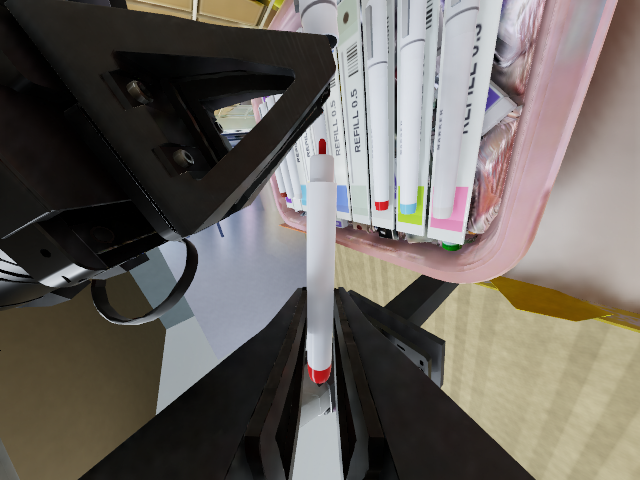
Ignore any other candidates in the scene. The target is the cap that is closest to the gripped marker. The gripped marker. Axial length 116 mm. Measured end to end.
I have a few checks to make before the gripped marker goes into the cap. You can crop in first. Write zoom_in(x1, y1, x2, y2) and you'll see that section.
zoom_in(170, 0, 480, 310)
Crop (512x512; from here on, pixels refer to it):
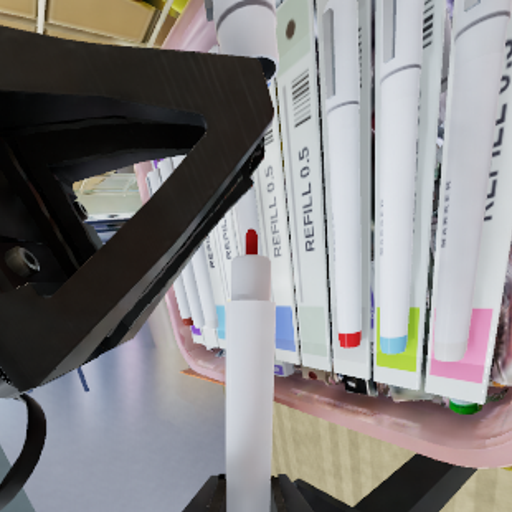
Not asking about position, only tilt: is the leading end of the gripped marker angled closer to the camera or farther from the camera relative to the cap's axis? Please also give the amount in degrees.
Farther, 9 degrees
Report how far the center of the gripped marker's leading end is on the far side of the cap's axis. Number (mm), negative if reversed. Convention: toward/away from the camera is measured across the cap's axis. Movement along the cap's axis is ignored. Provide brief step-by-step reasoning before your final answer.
Leading end at [251, 228], cap at [252, 74]
Gap along the axis ≈ 33.7 mm
Pushed straight in, it lands at [225, 55]
Its miss has a component of 25.2 px closer to the camera
Scale that way ≈ 2.88 px/mm
Offset = 25.2 / 2.88 = 8.8 mm
Answer: -8.8
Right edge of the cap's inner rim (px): [276, 67]
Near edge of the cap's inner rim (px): [250, 58]
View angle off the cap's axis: 64 degrees
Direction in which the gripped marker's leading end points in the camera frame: [0.01, -0.98, -0.19]
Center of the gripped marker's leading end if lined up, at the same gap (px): [272, 229]
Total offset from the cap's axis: 10.3 mm
